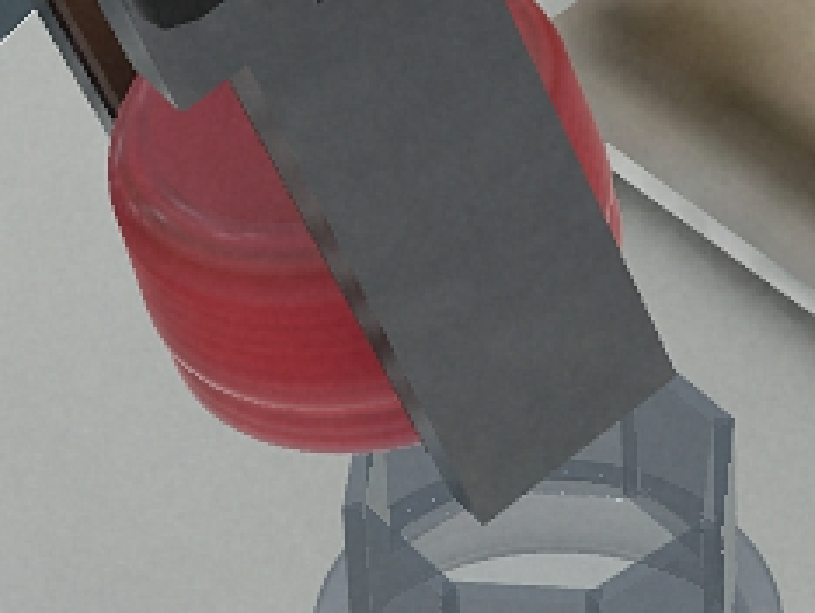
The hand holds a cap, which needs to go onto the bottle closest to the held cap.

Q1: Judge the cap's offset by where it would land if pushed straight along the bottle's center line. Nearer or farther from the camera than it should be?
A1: farther

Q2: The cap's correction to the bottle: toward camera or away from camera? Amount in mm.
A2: Toward camera, 12 mm.

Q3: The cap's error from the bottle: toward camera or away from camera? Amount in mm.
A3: Away from camera, 12 mm.

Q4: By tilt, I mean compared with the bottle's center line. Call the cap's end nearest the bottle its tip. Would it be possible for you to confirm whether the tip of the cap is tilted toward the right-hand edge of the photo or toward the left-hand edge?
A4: It is tilted toward the right-hand edge.

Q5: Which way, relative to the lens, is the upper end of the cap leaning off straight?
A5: Toward the lens

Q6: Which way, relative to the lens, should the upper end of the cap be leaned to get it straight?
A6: Away from the lens

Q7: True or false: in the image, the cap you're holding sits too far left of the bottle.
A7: True

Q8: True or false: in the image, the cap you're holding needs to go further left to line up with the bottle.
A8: False
